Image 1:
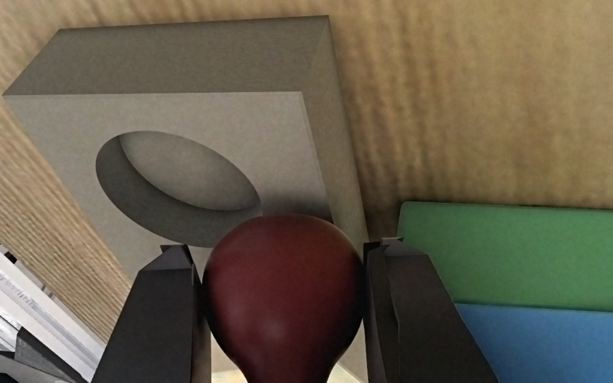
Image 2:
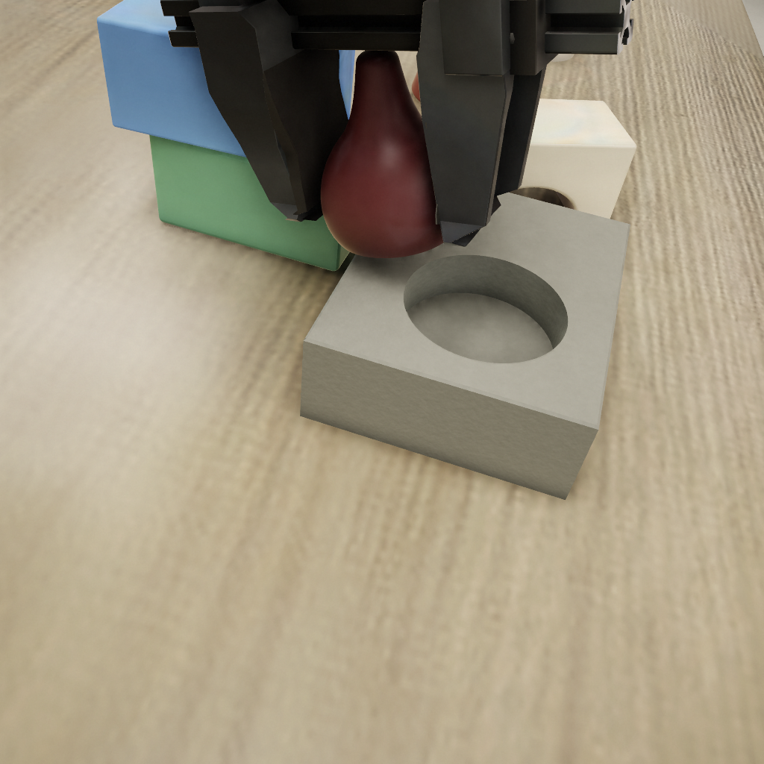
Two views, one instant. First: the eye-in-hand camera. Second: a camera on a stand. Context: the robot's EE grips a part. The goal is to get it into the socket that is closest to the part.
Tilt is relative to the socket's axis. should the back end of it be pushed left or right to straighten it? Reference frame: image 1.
left

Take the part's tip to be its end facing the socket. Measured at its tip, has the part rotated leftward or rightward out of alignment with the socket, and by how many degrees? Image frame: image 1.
Leftward, 16°

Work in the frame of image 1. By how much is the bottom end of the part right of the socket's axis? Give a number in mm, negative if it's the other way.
25.5

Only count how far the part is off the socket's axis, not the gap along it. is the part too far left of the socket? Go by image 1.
no
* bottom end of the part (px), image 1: (283, 251)
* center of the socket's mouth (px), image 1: (178, 195)
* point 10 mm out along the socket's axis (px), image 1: (162, 230)
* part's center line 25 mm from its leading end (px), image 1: (287, 366)
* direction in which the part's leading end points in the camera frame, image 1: [-0.05, -0.78, 0.62]
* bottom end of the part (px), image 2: (396, 230)
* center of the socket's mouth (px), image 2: (485, 305)
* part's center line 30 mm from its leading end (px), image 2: (382, 101)
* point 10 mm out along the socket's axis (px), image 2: (494, 270)
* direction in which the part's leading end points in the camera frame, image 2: [0.11, 0.80, 0.59]
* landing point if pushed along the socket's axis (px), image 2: (392, 259)
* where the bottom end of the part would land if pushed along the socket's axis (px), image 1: (292, 221)

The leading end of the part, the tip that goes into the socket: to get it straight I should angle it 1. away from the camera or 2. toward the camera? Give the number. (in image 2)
1

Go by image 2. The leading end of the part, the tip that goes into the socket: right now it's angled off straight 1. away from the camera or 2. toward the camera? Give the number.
2
